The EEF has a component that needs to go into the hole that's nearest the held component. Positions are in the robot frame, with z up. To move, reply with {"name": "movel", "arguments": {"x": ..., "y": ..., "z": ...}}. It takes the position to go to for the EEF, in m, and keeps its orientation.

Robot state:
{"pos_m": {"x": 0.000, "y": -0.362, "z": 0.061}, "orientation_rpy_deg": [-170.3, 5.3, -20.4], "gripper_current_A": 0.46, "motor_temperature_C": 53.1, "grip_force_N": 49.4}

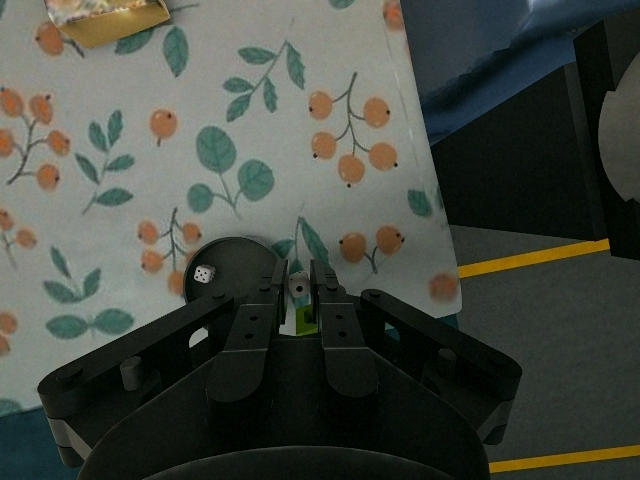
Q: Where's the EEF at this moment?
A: {"x": 0.000, "y": -0.362, "z": 0.061}
